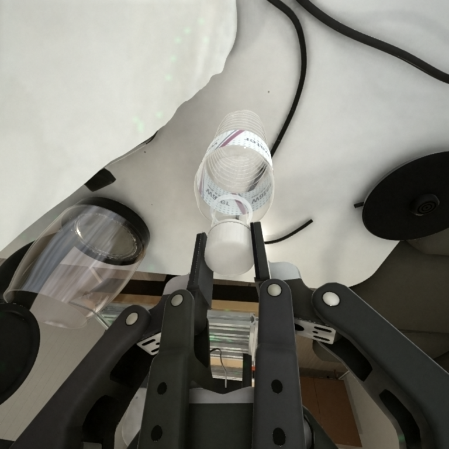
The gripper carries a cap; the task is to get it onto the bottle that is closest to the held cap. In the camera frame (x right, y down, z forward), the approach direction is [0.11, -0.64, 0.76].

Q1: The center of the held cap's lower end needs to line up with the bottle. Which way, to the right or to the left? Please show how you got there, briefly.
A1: Leading end at (230,238), bottle at (229,230)
Gap along the axis ≈ 4.6 mm
Pushed straight on, it lands at (231,232)
Its miss has a component of 2.7 px to the right
Scale that way ≈ 1.65 px/mm
Offset = 2.7 / 1.65 = 1.6 mm
=> Left
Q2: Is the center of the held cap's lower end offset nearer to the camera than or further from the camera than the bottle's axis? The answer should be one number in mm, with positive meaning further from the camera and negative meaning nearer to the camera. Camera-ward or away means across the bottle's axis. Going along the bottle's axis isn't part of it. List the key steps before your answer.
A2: Leading end at (230,238), bottle at (229,230)
Gap along the axis ≈ 4.6 mm
Pushed straight on, it lands at (231,232)
Its miss has a component of 2.2 px further from the camera
Scale that way ≈ 1.22 px/mm
Offset = 2.2 / 1.22 = 1.8 mm
=> 1.8
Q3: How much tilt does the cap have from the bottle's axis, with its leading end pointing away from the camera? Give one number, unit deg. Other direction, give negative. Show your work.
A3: If it were straight, the cap would be seen about 44° from end-on
It's seen about 39° from end-on
Its rear end leans 44 - 39 = 5° nearer to the camera, so its leading end points further from the camera
=> 5
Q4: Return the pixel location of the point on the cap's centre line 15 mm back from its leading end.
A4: (229,255)
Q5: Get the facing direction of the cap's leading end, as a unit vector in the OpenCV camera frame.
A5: [0.06, -0.58, 0.81]
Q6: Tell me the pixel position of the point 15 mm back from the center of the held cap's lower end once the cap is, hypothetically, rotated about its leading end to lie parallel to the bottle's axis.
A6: (228,257)
